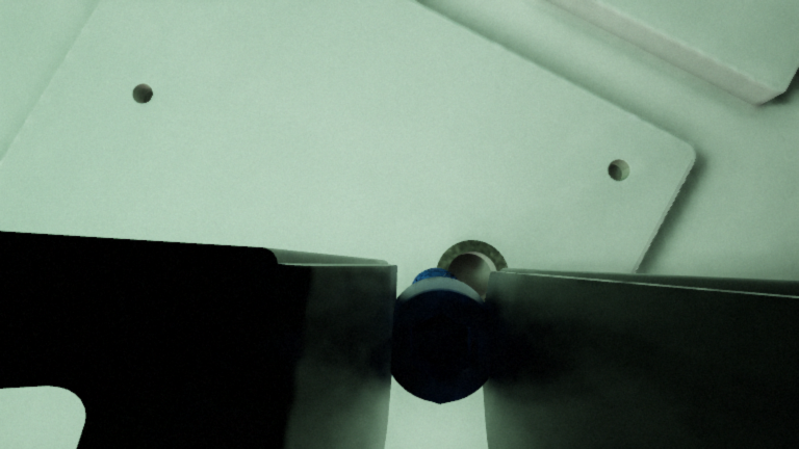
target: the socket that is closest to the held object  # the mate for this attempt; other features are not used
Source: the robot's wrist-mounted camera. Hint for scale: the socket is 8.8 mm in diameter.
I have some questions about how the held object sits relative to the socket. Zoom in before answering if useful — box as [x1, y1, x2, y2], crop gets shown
[370, 200, 570, 400]
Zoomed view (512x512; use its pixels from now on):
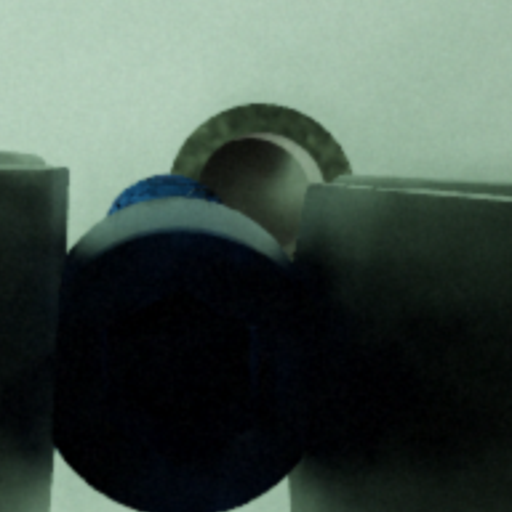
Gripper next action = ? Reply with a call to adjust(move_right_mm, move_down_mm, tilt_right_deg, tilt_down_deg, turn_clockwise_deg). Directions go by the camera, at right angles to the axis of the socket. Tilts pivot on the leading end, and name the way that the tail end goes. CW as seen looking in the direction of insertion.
adjust(6.5, -2.6, 0, -10, 0)
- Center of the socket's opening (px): [261, 196]
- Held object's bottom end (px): [167, 237]
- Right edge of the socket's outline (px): [327, 196]
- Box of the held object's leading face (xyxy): [101, 172, 234, 303]
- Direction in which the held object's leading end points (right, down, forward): [0.05, -0.08, 1.00]
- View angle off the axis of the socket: 4.4 degrees
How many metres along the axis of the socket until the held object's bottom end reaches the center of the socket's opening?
Unclear from nearly end-on: about 0.0030 to 0.0140 m. A side view would help.
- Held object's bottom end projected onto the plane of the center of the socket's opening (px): [166, 234]
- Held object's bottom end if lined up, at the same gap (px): [272, 196]
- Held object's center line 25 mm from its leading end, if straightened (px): [174, 253]
